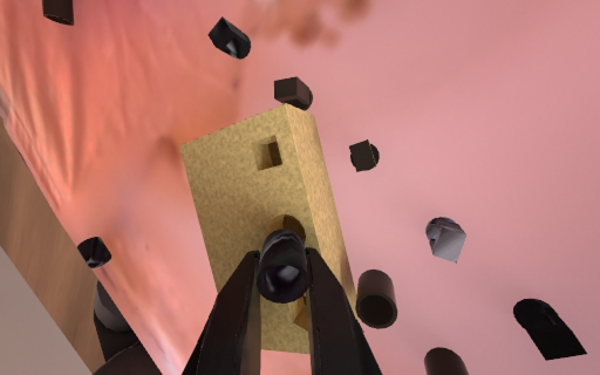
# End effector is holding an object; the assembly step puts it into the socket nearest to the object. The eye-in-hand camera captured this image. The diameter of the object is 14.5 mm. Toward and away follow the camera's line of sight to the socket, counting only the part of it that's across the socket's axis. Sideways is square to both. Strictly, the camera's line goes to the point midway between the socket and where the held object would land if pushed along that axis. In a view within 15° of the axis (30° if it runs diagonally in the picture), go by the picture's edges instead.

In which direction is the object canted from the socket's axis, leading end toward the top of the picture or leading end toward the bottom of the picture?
Up
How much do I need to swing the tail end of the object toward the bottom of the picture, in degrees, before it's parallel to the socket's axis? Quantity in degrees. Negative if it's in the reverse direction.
-25
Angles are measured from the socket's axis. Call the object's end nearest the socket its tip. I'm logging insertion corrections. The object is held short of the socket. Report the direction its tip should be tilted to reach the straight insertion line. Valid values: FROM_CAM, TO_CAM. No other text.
TO_CAM
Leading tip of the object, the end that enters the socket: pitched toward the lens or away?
Away
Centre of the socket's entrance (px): [286, 234]
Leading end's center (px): [283, 243]
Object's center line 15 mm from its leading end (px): [283, 271]
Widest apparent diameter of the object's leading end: 38 px
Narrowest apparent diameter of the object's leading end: 32 px
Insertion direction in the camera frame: [0.39, -0.13, 0.91]
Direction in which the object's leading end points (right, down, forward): [-0.05, -0.33, 0.94]
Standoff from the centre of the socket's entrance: 0.3 cm
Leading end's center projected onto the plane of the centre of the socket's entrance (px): [287, 240]
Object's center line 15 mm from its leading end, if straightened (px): [261, 260]
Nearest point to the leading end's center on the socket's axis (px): [283, 236]
